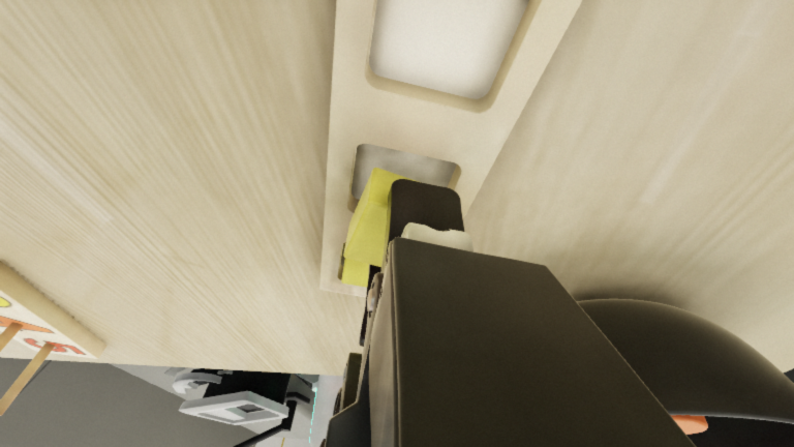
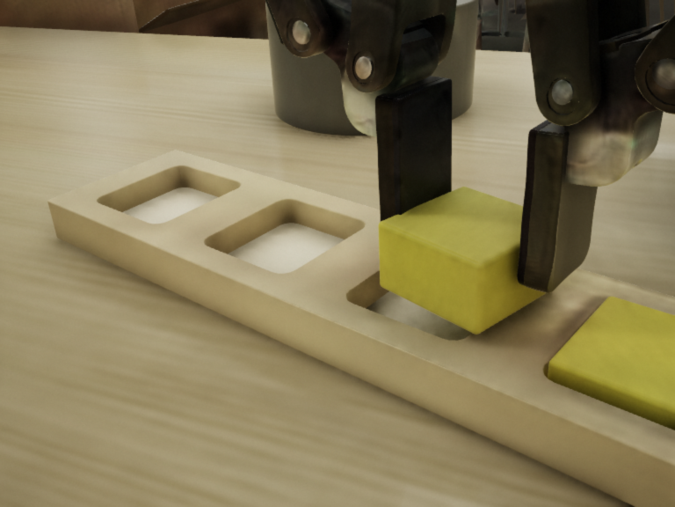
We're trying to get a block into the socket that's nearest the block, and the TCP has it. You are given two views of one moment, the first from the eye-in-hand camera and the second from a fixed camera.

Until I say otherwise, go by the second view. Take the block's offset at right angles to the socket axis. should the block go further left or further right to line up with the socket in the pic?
further left
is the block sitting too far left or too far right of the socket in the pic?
too far right
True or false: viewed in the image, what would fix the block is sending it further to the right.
False
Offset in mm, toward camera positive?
3 mm
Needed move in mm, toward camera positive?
-3 mm
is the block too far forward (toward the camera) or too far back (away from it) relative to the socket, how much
too far forward, 3 mm
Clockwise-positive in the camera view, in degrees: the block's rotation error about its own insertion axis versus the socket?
10°
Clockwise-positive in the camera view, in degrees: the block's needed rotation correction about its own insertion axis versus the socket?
-10°
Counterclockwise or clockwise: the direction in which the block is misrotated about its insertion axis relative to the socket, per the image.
clockwise
